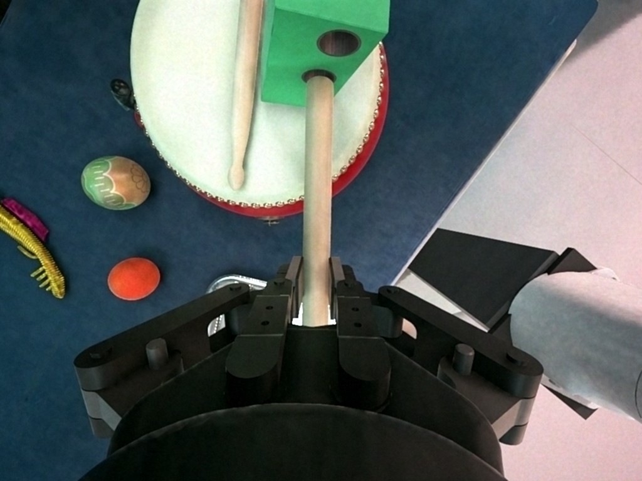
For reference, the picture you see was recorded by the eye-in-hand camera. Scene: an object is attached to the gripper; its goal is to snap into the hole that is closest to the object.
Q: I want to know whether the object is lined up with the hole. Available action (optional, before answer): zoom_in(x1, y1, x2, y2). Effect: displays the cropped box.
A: zoom_in(220, 0, 380, 160)
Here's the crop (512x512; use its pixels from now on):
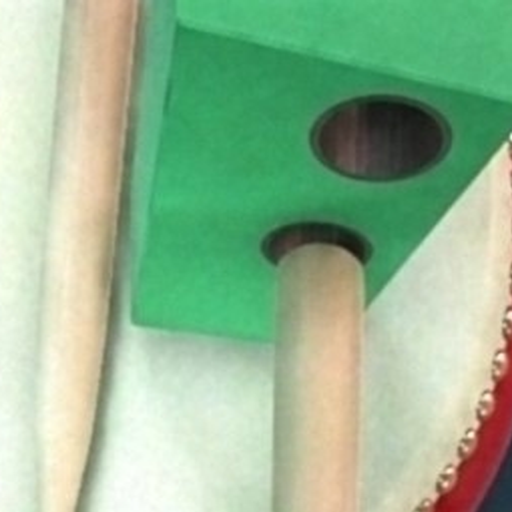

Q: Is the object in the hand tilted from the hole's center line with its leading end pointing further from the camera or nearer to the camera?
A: Further

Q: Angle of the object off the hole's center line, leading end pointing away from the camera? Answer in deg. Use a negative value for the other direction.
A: 6

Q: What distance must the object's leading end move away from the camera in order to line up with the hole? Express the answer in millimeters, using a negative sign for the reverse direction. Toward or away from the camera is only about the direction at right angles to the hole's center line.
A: 7.7

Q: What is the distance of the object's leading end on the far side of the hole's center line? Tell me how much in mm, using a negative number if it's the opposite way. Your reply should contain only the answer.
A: -7.7

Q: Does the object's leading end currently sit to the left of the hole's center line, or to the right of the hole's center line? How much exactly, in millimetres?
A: 0.7 mm right

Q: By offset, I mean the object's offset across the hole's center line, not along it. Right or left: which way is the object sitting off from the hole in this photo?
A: right

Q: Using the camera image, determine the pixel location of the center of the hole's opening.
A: (316, 250)

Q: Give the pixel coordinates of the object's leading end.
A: (320, 260)

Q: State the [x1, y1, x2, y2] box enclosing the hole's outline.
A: [267, 225, 365, 273]

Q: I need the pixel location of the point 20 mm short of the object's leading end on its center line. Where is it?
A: (318, 369)

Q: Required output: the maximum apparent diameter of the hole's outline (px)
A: 98

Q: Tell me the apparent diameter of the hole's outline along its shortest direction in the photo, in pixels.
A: 47

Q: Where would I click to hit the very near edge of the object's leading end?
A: (320, 236)

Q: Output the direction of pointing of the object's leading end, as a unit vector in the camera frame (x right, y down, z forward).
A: [0.02, -1.00, -0.03]

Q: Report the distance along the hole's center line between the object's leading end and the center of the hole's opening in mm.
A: 5.2 mm

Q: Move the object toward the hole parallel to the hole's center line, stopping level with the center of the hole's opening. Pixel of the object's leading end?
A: (320, 230)

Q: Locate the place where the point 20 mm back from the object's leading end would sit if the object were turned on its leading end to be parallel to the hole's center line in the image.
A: (317, 373)
